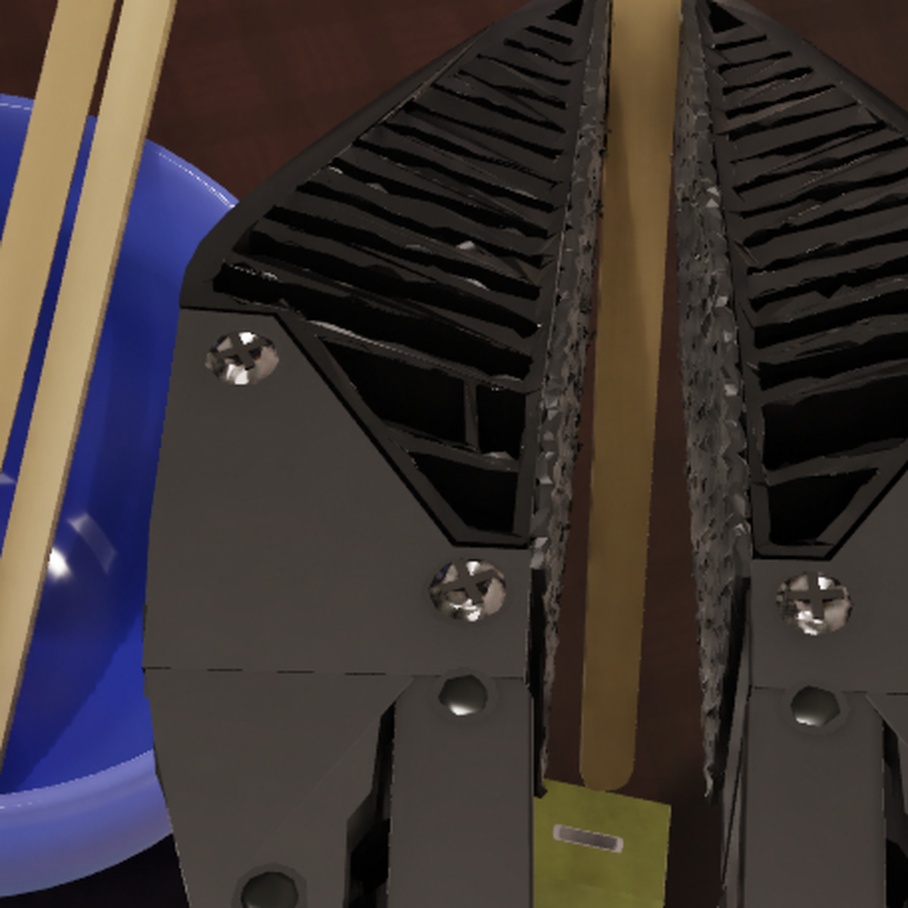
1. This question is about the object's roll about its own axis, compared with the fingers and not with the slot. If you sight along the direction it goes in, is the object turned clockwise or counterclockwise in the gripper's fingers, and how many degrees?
Counterclockwise, 10 degrees
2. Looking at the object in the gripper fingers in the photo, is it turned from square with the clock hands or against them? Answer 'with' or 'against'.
against
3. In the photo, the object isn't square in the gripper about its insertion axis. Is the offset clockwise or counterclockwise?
Counterclockwise
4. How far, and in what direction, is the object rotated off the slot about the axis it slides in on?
14 degrees counterclockwise
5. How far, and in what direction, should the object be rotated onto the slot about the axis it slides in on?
14 degrees clockwise
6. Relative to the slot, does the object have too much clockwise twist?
No.
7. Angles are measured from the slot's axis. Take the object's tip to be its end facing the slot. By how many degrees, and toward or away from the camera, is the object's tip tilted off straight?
10 degrees, away from the camera.
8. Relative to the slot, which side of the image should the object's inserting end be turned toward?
Left
